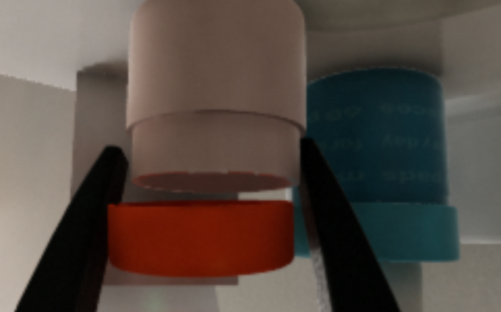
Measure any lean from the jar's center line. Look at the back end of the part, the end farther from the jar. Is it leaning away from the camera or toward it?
Away
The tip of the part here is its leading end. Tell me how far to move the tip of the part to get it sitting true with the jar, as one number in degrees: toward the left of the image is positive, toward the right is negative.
-2°
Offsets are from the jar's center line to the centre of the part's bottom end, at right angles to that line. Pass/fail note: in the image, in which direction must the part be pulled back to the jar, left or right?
Right
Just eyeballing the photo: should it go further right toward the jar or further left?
It should go further right.
